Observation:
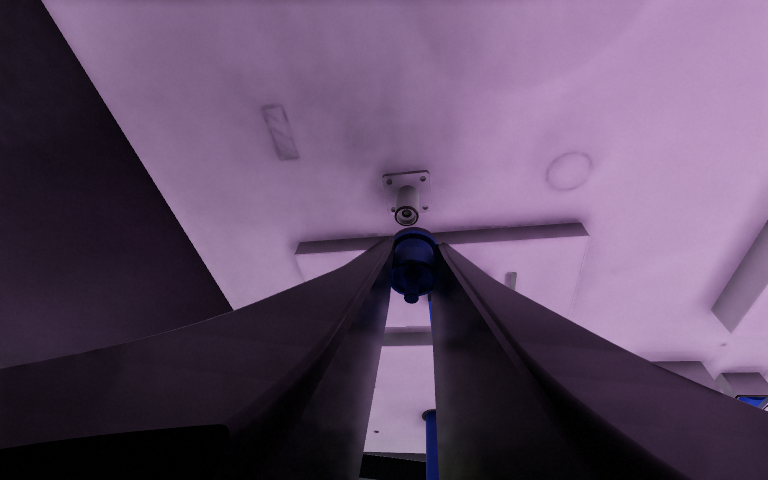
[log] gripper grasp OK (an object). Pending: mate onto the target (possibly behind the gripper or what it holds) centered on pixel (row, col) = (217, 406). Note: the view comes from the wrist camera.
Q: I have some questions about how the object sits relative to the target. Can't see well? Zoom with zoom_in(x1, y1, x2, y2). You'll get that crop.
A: zoom_in(320, 140, 490, 310)
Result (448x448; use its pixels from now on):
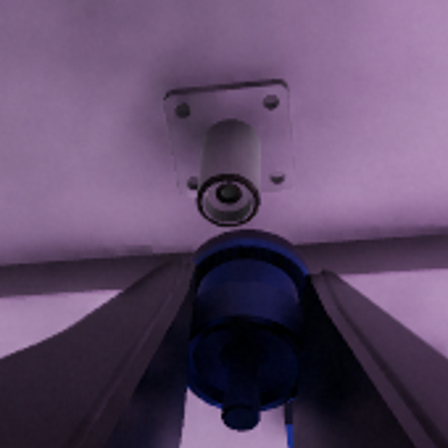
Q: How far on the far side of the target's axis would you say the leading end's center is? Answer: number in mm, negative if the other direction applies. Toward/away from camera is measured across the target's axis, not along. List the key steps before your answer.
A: Leading end at (248, 278), target at (228, 203)
Gap along the axis ≈ 17.7 mm
Pushed straight on, it lands at (250, 193)
Its miss has a component of 10.7 px nearer to the camera
Scale that way ≈ 6.38 px/mm
Offset = 10.7 / 6.38 = 1.7 mm
=> -1.7
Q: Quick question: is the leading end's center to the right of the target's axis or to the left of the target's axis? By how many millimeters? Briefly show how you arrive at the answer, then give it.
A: Leading end at (248, 278), target at (228, 203)
Gap along the axis ≈ 17.7 mm
Pushed straight on, it lands at (250, 193)
Its miss has a component of 21.7 px to the right
Scale that way ≈ 7.68 px/mm
Offset = 21.7 / 7.68 = 2.8 mm
=> Right, 2.8 mm
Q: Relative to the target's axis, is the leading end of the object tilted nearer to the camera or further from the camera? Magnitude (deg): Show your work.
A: If it were straight, the object would be seen about 39° from end-on
It's seen about 37° from end-on
Its back end leans 39 - 37 = 2° nearer to the camera, so its leading end points further from the camera
=> Further, 2 degrees
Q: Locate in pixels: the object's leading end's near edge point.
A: (250, 226)
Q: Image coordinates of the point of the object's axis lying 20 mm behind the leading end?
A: (241, 403)
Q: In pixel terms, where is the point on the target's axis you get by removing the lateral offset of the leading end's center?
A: (223, 289)
